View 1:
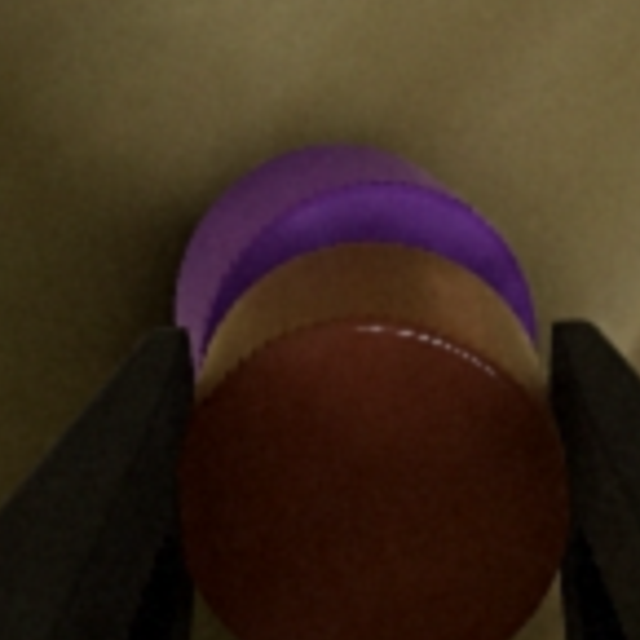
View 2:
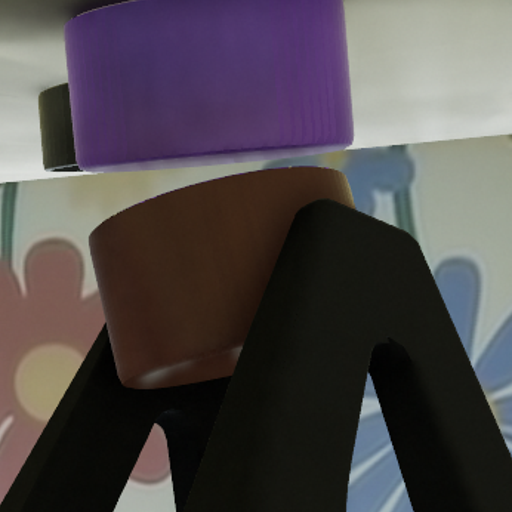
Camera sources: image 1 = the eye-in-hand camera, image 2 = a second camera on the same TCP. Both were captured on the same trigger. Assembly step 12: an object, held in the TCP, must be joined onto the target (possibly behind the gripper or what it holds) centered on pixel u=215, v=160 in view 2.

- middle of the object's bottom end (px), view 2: (217, 211)
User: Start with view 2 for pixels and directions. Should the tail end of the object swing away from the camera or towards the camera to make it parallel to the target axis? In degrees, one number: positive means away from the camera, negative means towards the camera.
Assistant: 13.2
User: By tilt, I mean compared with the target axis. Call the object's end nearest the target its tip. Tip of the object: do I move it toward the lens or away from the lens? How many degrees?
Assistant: Toward the lens, 13.2°
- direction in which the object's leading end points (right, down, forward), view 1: [0.04, -0.13, 0.99]
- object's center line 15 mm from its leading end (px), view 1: (370, 499)
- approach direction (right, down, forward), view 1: [-0.23, -0.08, 0.97]
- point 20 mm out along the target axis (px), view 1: (446, 451)
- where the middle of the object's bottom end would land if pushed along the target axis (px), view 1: (354, 382)
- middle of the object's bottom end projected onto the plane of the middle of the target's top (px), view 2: (212, 159)
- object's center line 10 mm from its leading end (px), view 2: (238, 297)
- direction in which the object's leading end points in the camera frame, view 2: [-0.23, -0.95, 0.21]
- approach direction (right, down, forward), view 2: [-0.09, -1.00, -0.02]
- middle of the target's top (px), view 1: (375, 356)
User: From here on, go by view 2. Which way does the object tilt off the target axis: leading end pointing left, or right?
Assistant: left
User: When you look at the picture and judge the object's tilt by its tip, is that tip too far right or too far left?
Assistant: The tip is too far left.
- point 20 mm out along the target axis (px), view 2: (231, 336)
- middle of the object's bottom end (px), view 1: (371, 407)
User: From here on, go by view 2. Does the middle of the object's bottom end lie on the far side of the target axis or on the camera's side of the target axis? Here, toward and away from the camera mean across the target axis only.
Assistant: camera's side
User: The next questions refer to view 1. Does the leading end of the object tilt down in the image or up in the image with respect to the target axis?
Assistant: up
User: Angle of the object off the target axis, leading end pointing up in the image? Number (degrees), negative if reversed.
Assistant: 2.9
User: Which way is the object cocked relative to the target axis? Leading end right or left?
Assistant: right
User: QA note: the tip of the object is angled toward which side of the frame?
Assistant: Right
